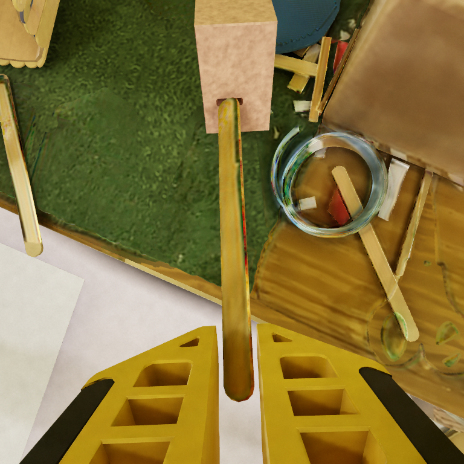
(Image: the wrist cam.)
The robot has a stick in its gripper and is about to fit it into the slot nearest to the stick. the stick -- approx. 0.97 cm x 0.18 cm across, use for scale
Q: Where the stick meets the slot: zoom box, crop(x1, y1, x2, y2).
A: crop(160, 60, 260, 160)
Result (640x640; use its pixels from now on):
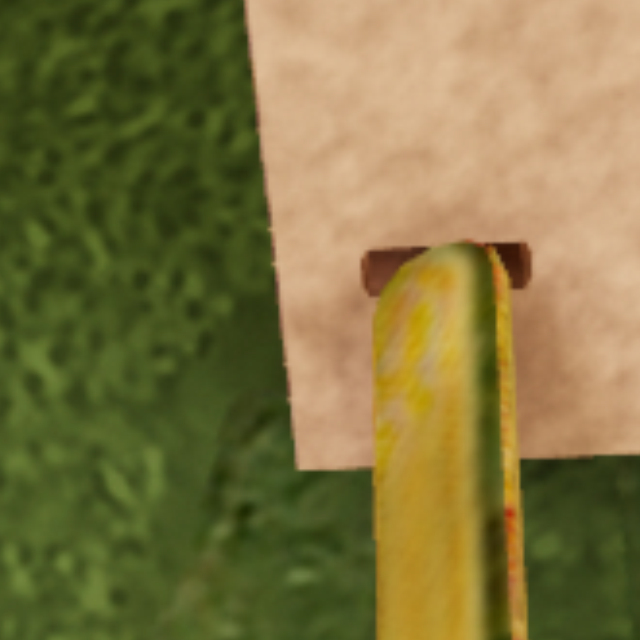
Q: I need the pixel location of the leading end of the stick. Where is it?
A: [437, 251]
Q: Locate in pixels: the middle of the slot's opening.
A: [446, 269]
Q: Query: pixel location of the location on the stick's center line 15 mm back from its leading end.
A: [444, 432]
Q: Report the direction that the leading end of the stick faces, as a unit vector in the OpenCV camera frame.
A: [-0.03, -0.93, 0.38]
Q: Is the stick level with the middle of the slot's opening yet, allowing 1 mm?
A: yes
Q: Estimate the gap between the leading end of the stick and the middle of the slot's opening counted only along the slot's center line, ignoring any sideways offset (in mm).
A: 0.3
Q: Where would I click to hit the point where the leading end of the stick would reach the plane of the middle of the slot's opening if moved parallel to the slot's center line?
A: [437, 248]
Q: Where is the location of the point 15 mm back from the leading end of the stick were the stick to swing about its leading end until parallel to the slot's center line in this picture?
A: [447, 390]
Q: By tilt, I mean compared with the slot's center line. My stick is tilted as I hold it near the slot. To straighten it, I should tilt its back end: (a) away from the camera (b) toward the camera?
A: b
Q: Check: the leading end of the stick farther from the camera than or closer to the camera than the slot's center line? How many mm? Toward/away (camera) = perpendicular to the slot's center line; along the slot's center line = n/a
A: 1.5 mm closer
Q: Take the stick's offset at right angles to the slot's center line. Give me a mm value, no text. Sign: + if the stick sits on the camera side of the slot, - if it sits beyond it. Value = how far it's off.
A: 1.5
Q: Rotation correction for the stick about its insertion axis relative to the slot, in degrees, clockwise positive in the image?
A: +27
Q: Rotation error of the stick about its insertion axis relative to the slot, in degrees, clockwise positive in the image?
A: -27
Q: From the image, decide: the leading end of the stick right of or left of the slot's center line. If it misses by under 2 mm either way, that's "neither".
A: neither
